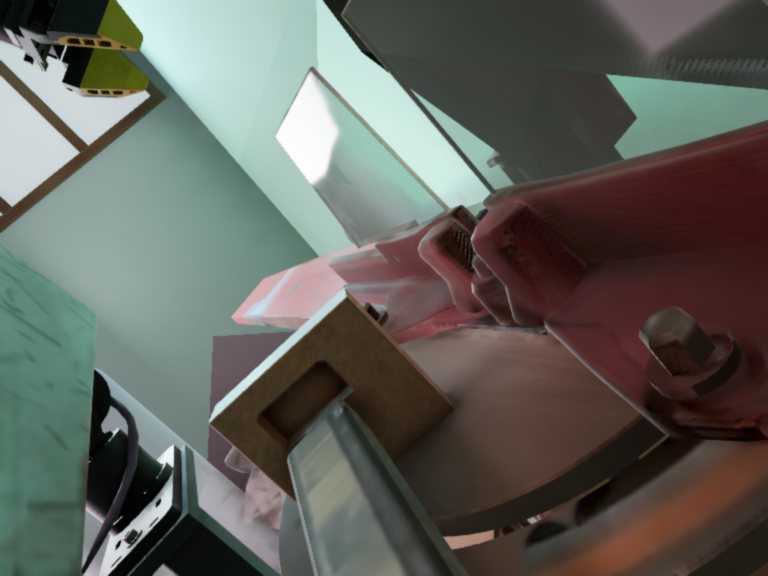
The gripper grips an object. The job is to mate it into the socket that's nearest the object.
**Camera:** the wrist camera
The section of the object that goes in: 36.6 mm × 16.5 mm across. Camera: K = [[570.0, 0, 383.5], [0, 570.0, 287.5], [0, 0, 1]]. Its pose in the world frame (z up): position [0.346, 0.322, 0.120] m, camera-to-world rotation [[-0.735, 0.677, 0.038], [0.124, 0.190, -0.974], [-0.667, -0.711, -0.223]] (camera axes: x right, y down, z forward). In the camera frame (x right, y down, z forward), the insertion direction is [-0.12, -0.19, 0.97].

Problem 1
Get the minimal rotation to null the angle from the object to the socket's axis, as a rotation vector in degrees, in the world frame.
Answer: [3, 0, -13]

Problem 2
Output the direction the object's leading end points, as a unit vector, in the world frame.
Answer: [0.22, -0.97, 0.06]

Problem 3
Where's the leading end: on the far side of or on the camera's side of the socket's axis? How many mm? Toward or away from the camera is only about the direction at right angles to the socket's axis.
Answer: 14.7 mm to the far side

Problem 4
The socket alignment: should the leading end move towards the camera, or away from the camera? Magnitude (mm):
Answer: 14.7 mm towards

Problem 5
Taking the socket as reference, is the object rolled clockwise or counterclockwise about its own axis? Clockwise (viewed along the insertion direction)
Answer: counterclockwise

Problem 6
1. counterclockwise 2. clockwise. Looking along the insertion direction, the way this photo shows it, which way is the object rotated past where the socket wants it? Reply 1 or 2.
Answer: 1

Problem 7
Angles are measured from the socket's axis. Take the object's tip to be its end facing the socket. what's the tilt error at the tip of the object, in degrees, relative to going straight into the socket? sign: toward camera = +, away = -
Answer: -6°

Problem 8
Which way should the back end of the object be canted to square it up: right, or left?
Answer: It should be canted left.

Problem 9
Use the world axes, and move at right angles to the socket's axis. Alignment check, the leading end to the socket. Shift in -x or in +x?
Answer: -x

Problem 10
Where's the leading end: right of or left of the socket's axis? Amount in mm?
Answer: 9.1 mm right

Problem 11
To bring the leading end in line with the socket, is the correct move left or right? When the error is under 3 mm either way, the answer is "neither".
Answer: left

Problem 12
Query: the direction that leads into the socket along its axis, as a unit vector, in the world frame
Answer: [0.00, -1.00, 0.00]

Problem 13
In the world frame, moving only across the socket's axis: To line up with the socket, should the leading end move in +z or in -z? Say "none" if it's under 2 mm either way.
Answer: +z
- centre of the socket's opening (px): x=304, y=404
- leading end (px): x=325, y=439
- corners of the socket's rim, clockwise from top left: x=252, y=420, x=321, y=356, x=354, y=389, x=286, y=451
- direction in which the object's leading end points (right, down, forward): [-0.32, -0.08, 0.94]
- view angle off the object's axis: 23°
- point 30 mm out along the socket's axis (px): x=303, y=434
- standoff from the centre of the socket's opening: 4.5 mm
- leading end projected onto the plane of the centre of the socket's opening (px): x=324, y=434
